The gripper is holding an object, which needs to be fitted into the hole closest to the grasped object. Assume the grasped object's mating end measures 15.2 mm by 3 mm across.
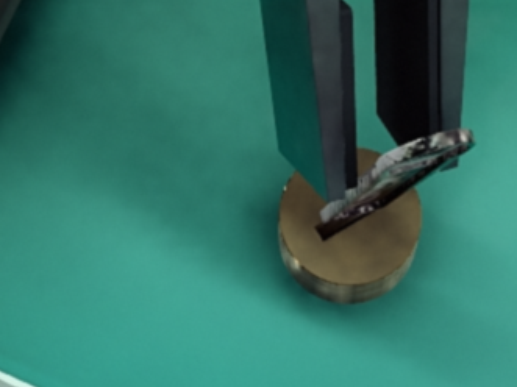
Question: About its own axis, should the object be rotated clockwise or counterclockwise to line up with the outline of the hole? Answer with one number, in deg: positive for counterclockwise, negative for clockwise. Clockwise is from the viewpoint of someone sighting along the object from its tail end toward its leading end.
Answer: 13
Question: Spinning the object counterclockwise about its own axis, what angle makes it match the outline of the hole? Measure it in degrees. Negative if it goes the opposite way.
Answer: 13
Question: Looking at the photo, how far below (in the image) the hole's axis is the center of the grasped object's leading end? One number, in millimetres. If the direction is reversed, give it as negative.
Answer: 0
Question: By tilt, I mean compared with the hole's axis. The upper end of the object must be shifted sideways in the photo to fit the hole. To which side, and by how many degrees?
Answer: Left, 17°
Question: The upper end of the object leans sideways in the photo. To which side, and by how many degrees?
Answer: Right, 17°
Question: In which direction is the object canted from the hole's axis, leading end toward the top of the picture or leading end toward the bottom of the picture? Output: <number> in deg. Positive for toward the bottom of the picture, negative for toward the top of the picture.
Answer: 1
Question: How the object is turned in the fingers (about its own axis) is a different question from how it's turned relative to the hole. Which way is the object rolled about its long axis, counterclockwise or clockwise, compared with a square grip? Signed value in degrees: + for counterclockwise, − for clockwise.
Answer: -1
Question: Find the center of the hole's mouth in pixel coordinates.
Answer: [350, 215]
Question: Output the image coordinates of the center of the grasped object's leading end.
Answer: [352, 209]
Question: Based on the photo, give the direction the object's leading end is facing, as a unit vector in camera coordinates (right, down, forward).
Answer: [-0.32, 0.18, 0.93]
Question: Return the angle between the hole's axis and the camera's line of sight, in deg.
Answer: 13
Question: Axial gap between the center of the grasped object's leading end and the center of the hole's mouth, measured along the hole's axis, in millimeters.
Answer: Unclear when looking along the axis: probably 0 to 36 mm. A side view would settle it.
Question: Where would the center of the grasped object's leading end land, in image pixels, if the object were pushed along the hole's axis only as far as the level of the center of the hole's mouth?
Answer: [351, 213]
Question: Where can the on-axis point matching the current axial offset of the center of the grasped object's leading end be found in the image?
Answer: [350, 211]
